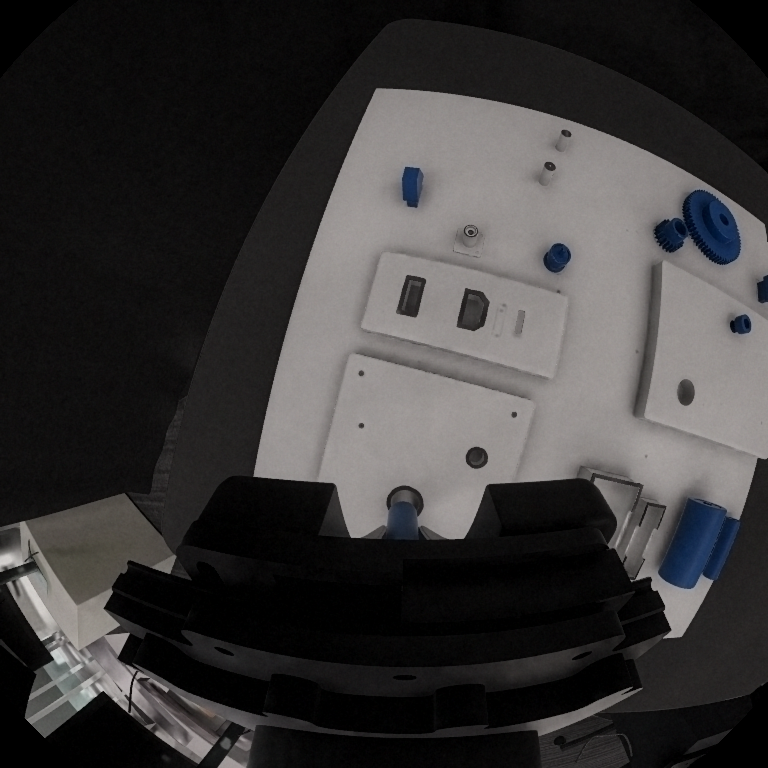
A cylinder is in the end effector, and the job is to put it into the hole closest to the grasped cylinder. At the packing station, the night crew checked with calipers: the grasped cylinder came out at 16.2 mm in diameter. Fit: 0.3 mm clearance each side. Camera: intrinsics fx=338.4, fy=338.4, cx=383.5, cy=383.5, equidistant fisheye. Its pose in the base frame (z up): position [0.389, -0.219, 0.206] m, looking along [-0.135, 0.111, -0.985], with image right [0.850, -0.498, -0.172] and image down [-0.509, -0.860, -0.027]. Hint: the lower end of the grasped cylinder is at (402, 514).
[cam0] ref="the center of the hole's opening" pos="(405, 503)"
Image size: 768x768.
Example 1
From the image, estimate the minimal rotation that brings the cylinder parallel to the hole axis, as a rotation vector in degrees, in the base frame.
[-5, -5, 0]

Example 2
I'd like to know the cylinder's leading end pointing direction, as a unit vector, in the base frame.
[-0.09, 0.08, -0.99]

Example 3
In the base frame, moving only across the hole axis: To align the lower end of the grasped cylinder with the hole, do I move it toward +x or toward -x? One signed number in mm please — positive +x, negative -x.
2.1

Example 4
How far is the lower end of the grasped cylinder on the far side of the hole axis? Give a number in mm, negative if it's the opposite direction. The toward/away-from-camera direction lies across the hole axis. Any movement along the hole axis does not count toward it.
3.4

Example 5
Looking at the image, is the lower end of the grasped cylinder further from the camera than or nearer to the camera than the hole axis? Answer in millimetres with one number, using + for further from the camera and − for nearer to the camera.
3.4

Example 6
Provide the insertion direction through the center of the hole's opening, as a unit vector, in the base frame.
[0.00, 0.00, -1.00]
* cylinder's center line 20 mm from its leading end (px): (402, 528)
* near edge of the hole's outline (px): (409, 490)
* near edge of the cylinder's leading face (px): (407, 501)
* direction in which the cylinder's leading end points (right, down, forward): [0.05, 0.01, 1.00]
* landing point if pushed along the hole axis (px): (404, 509)
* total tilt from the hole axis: 7°
